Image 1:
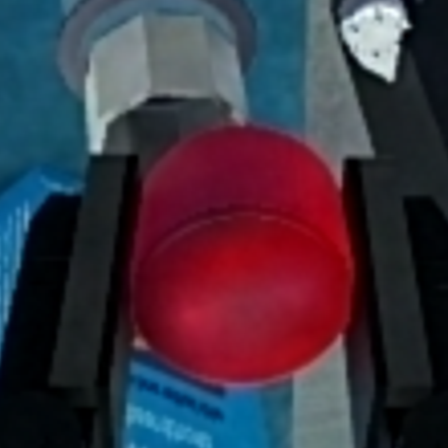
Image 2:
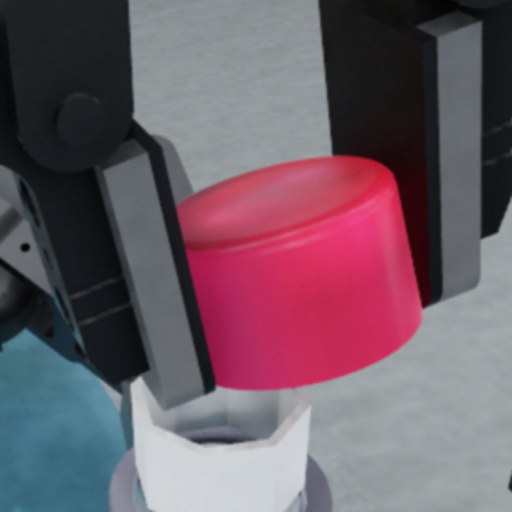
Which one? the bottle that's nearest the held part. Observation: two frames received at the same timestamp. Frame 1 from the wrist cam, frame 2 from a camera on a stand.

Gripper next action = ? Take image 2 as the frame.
Swing the held part's rear end 15° right and 13° toward the camera, pivoting on its leading end. Shift the held part 10.1 mm left. Then guide it straight on.
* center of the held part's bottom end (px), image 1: x=240, y=215
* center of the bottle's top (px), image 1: x=170, y=142
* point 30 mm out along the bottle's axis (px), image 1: x=192, y=319
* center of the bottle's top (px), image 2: x=218, y=394
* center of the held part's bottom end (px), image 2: x=298, y=332
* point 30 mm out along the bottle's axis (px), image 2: x=219, y=210
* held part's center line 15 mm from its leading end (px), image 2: x=272, y=227
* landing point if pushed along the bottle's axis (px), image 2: x=294, y=397
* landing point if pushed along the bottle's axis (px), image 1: x=230, y=156
